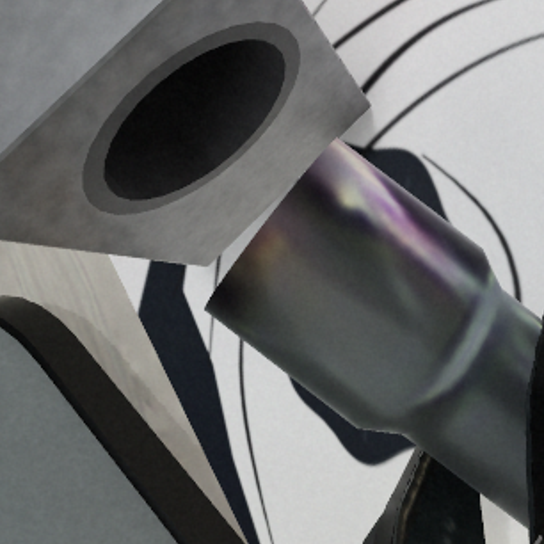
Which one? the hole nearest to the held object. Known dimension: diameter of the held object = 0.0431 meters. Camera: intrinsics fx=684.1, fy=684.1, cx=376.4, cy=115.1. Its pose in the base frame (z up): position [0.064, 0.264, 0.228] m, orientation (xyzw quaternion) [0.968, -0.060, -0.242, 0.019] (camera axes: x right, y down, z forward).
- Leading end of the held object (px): (273, 221)
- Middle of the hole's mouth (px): (202, 123)
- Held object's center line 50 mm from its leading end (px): (468, 371)
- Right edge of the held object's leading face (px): (337, 138)
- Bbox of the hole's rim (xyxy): [104, 40, 285, 200]
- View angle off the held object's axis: 87.0°
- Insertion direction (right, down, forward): [-0.68, -0.66, 0.31]
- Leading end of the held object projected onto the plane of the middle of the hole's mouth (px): (192, 130)
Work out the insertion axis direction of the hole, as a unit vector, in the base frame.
[-0.67, 0.74, 0.00]
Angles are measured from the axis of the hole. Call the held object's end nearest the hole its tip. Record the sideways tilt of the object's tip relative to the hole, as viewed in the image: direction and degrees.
Left, 10.4°
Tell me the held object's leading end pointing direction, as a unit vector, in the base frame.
[-0.64, 0.70, 0.31]
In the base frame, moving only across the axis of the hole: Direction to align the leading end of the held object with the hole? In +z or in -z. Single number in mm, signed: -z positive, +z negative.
2
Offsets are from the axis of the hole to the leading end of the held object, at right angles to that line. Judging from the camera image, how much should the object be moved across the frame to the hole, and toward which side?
3 mm toward the right
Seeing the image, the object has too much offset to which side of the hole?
The left
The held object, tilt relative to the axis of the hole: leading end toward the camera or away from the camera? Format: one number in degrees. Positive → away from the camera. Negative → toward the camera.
-14.7
